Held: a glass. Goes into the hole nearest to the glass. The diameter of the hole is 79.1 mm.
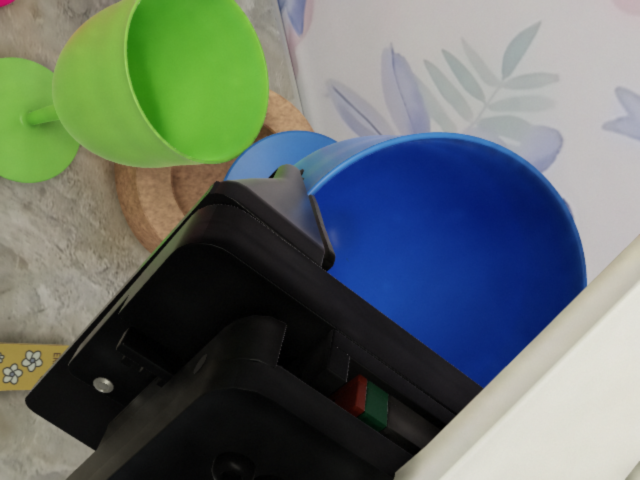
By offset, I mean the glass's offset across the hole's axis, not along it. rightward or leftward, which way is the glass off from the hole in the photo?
rightward
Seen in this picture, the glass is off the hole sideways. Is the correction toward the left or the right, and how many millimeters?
Toward the left, 15.6 mm
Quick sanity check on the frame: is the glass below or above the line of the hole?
Below
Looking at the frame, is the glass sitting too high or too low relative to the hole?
Too low
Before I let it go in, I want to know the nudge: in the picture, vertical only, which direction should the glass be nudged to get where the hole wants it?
Up
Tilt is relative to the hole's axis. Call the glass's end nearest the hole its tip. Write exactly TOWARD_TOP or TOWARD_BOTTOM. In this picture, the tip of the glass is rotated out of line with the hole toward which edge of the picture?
TOWARD_TOP
